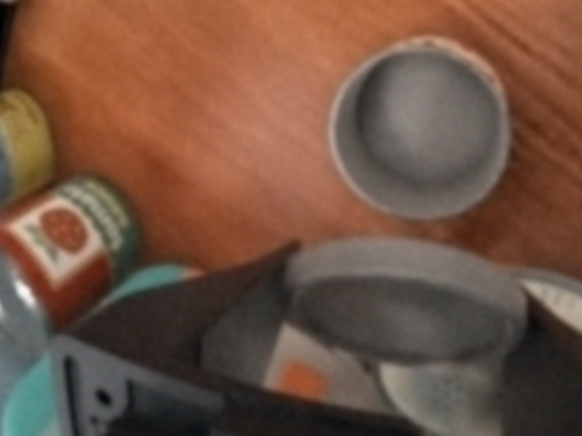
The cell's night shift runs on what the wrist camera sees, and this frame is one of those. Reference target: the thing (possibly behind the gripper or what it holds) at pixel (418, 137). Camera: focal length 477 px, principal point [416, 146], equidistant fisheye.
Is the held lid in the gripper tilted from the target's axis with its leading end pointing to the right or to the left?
Left

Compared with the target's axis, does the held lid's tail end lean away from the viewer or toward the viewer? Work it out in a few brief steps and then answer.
Leading end at [404, 300]
10 mm back along its center line: [399, 333]
If it were straight, that would be at [398, 322]
The difference has a component of 12.9 px away from the viewer
At about 2.83 px/mm, that's 12.9 / 2.83 = 4.6 mm
Its tail end leans asin(4.6 / 10) = 27° that way, so its leading end points toward the viewer
Answer: Away

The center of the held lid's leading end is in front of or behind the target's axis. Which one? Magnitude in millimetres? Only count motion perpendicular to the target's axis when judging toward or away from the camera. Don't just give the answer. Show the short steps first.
Leading end at [404, 300], target at [418, 137]
Gap along the axis ≈ 45.5 mm
Pushed straight on, it lands at [424, 227]
Its miss has a component of 83.2 px away from the viewer
Scale that way ≈ 2.64 px/mm
Offset = 83.2 / 2.64 = 31.5 mm
Answer: Behind, 31.5 mm

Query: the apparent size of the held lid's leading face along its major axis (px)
240 px

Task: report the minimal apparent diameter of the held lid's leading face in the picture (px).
104 px

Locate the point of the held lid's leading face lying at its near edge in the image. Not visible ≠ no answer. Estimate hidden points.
[441, 242]

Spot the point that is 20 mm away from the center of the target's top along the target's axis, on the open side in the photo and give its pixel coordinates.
[409, 156]

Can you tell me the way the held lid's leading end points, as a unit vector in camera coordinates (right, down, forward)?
[0.11, -0.72, 0.69]

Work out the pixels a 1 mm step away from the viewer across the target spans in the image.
2.8

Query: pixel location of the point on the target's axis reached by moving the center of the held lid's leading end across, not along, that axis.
[394, 189]
